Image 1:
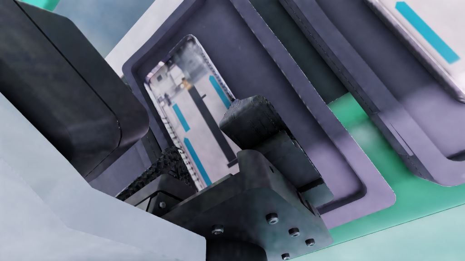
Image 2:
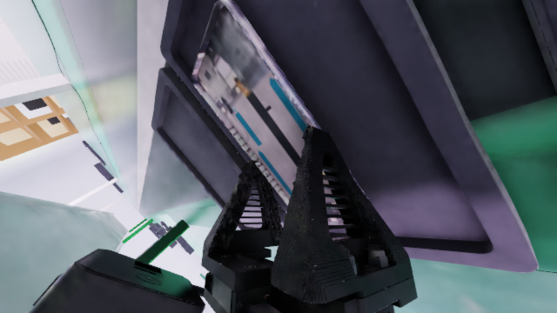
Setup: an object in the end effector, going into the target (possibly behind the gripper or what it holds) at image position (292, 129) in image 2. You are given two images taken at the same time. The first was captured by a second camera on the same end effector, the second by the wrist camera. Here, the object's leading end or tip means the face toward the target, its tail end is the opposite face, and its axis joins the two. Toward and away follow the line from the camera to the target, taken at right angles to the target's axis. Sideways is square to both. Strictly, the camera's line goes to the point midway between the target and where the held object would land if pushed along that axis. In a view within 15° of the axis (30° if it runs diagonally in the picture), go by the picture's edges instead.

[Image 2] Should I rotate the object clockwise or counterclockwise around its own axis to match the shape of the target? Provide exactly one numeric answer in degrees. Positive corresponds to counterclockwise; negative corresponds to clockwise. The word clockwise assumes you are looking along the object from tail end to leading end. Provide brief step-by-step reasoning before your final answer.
Across its leading end, its midline runs from (209, 43) to (337, 219)
Matched to the target, that would run from (209, 43) to (337, 219)
So it's rolled about 0°
Answer: 0

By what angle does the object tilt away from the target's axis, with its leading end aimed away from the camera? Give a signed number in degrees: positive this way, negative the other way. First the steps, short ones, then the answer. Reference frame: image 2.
If it were straight, the object would be seen about 48° from end-on
It's seen about 48° from end-on
Its tail end leans 48 - 48 = 0°
Answer: 0

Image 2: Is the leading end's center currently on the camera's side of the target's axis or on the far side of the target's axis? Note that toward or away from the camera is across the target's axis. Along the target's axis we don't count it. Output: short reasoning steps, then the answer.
Image 2: leading end at (279, 140), target at (292, 129)
Image 1: leading end at (206, 124), target at (218, 114)
Let g be the gap along the axis, d the offset away from image 2's camera, and s the offset downward in image 2
s ≈ -0.3 mm
In image 2 it looks 12.7 mm out along the axis: 0.68 g + 0.74 d = 12.7
In image 1 it looks 12.0 mm across the axis (down is positive): 0.81 d + 0.59 s = 12.0
Solving: g = 2.3 mm, d = 15.0 mm
Answer: Far side

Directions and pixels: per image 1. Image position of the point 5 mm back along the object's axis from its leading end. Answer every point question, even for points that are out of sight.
(203, 124)

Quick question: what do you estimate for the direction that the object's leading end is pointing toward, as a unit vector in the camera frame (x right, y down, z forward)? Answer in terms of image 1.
[0.35, 0.00, 0.94]

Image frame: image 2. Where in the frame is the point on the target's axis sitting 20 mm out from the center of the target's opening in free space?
(276, 143)

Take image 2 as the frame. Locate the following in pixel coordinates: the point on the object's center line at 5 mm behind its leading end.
(275, 143)

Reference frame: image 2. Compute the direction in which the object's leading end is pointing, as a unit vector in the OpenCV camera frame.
[0.57, -0.55, 0.61]

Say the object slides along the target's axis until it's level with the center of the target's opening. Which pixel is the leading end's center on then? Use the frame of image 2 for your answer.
(281, 138)

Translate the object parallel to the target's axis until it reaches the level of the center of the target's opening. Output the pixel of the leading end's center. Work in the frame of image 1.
(207, 124)
